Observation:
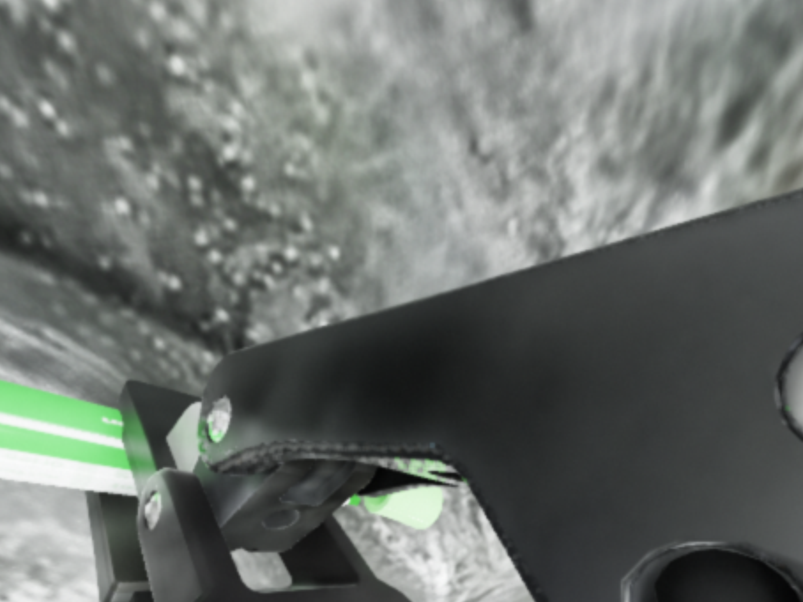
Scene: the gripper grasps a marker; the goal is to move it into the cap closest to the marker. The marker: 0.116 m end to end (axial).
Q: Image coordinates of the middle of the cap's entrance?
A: (378, 488)
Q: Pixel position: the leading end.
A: (357, 499)
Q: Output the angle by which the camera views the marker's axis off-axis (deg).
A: 48°
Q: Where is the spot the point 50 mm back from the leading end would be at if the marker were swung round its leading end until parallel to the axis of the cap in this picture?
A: (201, 449)
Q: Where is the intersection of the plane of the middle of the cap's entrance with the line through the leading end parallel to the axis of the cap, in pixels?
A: (376, 506)
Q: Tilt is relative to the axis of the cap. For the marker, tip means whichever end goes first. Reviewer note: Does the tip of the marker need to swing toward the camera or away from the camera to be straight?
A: The tip needs to swing 10° toward the camera.
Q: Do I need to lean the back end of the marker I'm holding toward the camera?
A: No.
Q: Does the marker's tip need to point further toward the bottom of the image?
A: Yes
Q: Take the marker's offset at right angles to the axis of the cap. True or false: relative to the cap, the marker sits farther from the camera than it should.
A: False
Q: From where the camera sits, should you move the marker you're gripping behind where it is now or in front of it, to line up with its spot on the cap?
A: Behind
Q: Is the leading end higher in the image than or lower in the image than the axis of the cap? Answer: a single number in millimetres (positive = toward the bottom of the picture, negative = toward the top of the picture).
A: 5.9
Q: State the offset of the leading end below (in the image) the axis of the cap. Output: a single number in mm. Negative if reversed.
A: 5.9
